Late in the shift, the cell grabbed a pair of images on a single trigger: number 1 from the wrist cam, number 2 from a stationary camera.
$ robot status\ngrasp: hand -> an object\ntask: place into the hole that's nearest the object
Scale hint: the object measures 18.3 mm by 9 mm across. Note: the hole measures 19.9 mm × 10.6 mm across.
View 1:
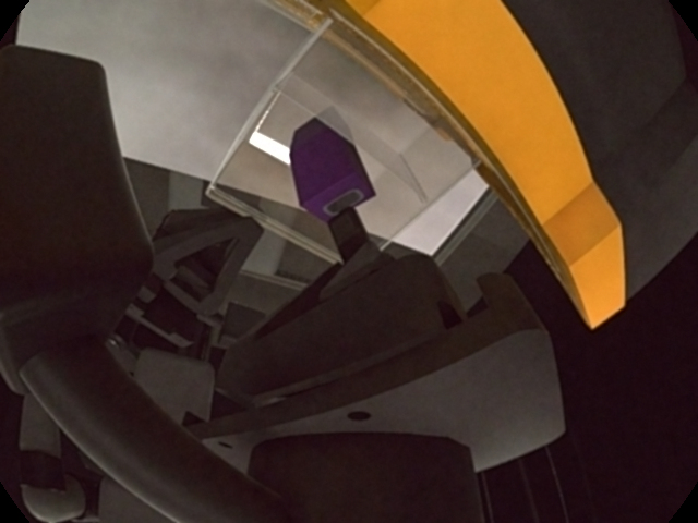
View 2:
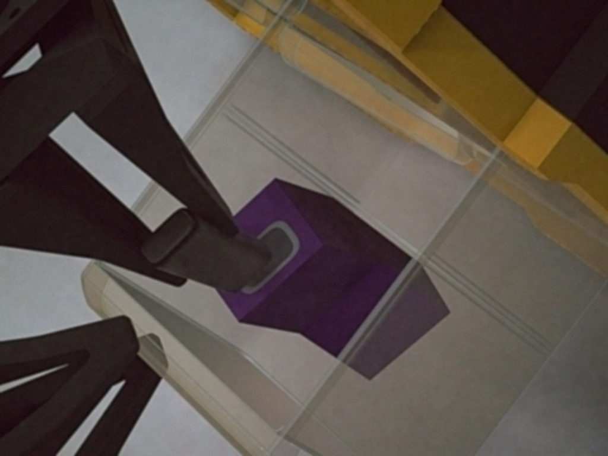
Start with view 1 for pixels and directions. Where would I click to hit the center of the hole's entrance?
[343, 202]

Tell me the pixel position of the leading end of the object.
[340, 215]

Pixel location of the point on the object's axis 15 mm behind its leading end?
[350, 236]

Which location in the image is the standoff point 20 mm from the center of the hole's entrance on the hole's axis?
[353, 231]

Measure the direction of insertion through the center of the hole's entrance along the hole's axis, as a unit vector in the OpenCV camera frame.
[-0.27, -0.87, 0.40]

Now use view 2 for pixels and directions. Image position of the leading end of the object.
[247, 267]

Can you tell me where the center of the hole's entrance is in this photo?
[264, 257]

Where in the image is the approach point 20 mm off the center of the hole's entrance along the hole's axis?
[233, 249]

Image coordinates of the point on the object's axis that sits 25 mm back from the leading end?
[215, 254]

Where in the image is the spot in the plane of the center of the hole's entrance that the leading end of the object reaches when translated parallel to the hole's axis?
[256, 269]

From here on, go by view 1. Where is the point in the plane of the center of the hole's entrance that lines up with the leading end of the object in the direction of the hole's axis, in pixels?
[338, 207]

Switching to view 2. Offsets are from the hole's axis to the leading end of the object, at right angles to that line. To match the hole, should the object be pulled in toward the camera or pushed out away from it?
Pulled in

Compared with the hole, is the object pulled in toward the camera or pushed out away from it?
Pushed out

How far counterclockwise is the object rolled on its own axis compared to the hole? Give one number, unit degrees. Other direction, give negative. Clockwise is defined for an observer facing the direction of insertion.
2

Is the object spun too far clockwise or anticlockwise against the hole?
anticlockwise

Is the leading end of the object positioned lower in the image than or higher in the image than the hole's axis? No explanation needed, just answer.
Lower

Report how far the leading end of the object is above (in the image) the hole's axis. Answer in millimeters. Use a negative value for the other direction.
-4.1

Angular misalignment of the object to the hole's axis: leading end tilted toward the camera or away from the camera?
Away

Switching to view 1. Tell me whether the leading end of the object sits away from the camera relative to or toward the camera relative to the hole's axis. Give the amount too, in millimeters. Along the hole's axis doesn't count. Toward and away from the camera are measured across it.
2.5 mm away

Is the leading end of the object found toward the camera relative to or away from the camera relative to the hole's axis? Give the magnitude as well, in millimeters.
2.5 mm away
